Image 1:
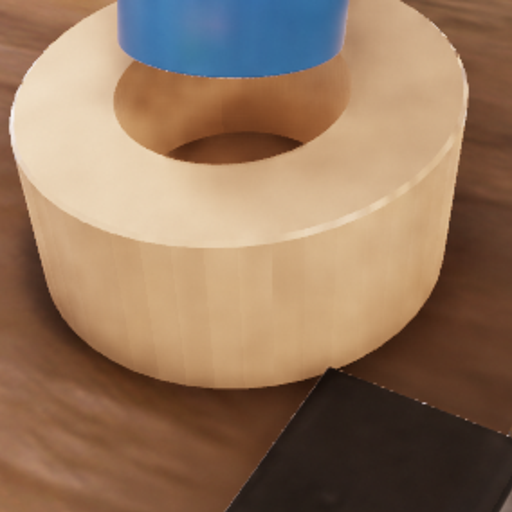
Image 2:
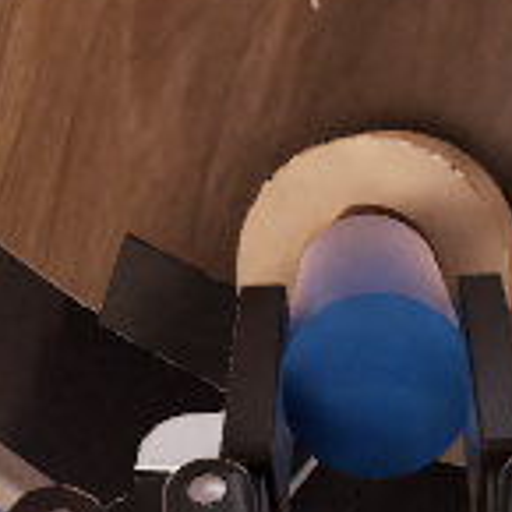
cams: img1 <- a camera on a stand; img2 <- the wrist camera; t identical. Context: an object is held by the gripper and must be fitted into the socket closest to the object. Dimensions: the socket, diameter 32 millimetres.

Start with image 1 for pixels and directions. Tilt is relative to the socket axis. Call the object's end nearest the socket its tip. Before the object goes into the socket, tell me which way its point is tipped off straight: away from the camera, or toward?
Toward
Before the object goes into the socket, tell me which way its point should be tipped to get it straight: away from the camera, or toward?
Away
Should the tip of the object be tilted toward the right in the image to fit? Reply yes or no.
yes
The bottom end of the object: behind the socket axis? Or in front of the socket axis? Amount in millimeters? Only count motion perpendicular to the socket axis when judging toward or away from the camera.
behind, 2 mm
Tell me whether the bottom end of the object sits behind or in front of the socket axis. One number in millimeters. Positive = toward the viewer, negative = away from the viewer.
-2
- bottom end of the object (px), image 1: (229, 39)
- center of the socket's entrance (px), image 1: (230, 88)
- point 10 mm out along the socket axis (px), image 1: (227, 22)
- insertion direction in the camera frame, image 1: [0.15, 0.63, 0.77]
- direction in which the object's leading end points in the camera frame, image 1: [0.02, 0.80, 0.60]
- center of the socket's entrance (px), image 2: (367, 278)
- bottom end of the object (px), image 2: (368, 283)
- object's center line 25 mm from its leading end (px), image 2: (371, 320)
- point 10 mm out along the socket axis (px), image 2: (355, 287)
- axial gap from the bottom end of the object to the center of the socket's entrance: 6 mm
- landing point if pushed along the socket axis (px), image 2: (375, 278)
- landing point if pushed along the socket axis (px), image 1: (231, 80)
